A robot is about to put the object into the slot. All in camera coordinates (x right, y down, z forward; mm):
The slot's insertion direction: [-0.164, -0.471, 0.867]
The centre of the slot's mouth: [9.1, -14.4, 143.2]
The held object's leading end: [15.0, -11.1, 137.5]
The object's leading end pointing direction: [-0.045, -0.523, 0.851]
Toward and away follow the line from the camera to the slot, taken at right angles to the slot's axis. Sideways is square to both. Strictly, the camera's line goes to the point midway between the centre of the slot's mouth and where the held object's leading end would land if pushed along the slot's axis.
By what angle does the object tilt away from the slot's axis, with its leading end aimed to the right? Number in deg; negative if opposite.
7.5

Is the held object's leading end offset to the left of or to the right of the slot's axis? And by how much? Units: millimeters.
4.0 mm right

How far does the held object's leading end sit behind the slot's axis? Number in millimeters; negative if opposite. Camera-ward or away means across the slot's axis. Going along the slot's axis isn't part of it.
2.6
